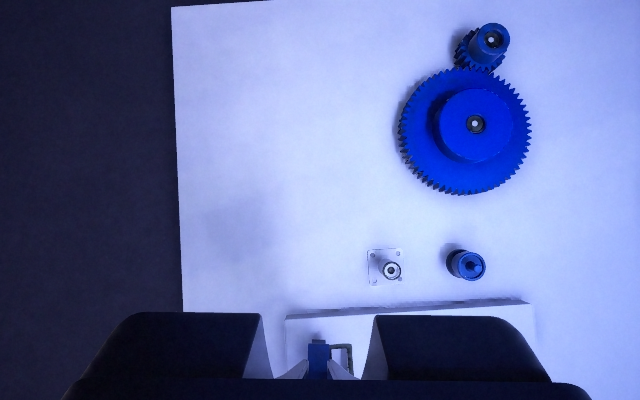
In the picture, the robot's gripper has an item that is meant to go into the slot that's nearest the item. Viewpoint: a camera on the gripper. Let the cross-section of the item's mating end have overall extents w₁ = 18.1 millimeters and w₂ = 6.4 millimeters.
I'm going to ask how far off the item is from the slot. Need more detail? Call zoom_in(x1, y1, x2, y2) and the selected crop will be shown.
zoom_in(240, 270, 370, 400)
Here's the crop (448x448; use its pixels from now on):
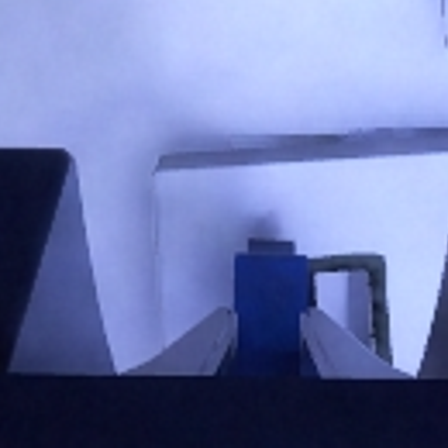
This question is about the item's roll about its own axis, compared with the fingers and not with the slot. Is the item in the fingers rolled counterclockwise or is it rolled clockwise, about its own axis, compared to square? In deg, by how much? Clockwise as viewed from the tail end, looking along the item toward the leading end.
clockwise, 1°
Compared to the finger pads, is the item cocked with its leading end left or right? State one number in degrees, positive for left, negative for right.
0
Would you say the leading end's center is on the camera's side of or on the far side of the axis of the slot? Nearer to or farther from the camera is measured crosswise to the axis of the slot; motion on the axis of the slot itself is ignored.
camera's side
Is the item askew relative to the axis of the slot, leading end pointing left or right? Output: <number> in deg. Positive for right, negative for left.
-1
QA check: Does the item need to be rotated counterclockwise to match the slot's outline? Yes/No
Yes
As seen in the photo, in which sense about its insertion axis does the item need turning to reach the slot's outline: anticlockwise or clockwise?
anticlockwise
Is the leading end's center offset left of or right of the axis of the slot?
left
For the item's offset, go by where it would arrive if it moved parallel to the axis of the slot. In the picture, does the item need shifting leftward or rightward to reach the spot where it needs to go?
It needs shifting rightward.
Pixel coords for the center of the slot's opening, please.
(346, 344)
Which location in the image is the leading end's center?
(268, 308)
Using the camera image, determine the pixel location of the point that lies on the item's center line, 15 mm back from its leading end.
(268, 354)
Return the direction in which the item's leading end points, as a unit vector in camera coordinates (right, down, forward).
[0.00, 0.06, 1.00]
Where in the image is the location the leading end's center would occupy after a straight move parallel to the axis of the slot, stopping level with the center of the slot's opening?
(268, 306)
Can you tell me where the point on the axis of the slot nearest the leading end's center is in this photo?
(347, 346)
